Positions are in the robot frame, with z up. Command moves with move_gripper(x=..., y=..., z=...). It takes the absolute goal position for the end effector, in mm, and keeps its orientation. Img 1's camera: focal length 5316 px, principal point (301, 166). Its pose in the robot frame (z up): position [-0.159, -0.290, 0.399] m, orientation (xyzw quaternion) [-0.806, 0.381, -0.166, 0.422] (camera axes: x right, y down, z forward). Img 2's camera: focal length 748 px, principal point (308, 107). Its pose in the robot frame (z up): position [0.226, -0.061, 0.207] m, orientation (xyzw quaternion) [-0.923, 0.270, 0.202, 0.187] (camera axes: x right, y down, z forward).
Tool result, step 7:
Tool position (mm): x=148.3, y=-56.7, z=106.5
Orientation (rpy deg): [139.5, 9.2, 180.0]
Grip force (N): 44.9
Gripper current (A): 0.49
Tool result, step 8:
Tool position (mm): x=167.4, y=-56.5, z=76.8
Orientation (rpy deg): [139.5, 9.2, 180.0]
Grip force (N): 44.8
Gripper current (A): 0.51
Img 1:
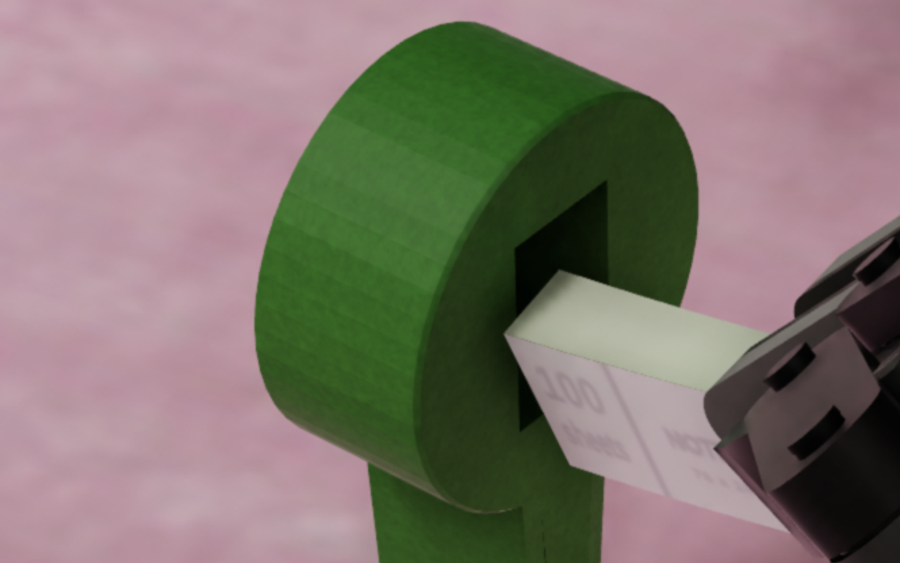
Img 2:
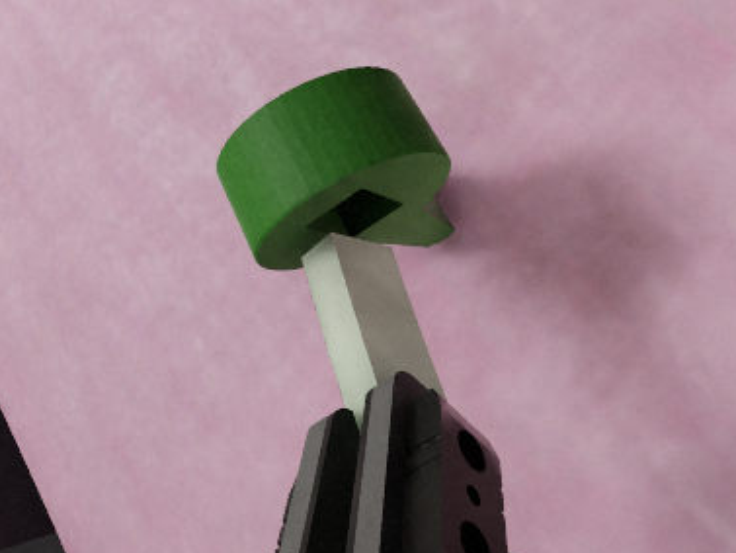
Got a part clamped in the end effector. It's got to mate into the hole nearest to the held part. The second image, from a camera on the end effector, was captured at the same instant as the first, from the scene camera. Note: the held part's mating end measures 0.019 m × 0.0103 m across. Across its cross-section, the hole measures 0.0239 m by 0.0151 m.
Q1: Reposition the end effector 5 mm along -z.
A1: move_gripper(x=167.4, y=-56.5, z=71.8)

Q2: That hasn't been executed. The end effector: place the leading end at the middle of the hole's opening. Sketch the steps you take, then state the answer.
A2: Now at x=167.4, y=-56.5, z=76.8
Move by x=6.3, y=5.2, z=1.7
x: 167.4 + 6.3 = 173.7
y: -56.5 + 5.2 = -51.3
z: 76.8 + 1.7 = 78.5
Final answer: move_gripper(x=173.7, y=-51.3, z=78.5)

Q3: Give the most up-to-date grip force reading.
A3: 44.8 N

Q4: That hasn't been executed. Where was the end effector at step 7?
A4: x=148.3, y=-56.7, z=106.5
